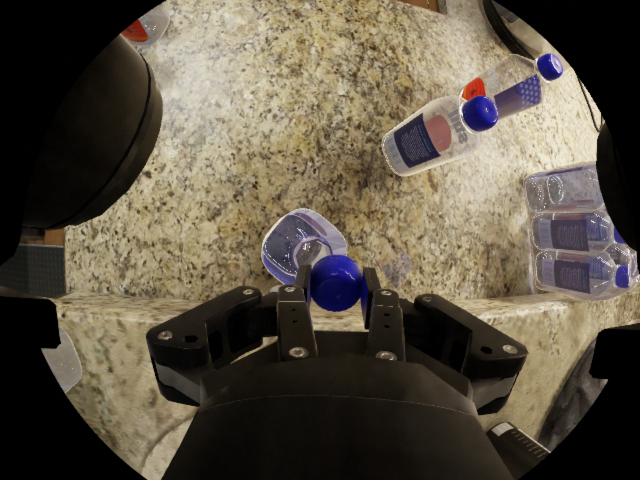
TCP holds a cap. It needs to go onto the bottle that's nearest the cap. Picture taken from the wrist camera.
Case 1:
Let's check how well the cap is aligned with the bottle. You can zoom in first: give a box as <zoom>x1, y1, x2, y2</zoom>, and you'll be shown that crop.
<zoom>280, 220, 400, 340</zoom>
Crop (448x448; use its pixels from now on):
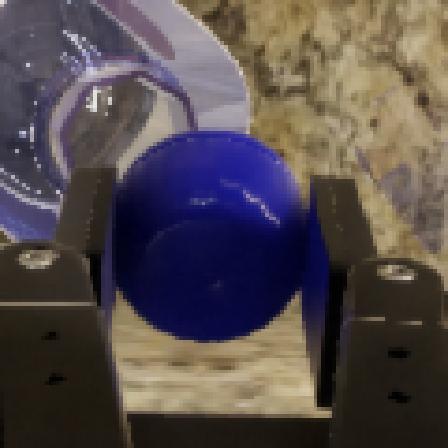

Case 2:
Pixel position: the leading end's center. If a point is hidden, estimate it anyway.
(208, 207)

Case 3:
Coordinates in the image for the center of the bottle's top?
(130, 142)

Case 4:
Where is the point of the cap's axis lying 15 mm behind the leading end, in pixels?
(209, 257)

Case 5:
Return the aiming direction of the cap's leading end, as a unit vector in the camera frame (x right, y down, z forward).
[0.04, -0.43, 0.90]

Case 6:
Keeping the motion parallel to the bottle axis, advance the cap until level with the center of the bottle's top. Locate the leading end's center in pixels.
(183, 190)

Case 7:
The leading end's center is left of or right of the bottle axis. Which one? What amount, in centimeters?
1.0 cm right

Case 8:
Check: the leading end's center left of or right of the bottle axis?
Right

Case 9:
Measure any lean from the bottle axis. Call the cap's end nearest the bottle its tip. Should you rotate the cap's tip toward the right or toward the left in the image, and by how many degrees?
Toward the left, 11°

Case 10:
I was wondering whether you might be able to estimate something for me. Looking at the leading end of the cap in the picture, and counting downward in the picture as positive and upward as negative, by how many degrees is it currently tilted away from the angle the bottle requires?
-23°

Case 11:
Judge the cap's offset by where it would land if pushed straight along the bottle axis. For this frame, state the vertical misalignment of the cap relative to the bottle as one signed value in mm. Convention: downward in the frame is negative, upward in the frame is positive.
-9 mm

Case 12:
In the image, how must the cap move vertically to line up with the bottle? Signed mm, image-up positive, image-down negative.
+9 mm

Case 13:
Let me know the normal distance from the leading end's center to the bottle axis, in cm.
1.3
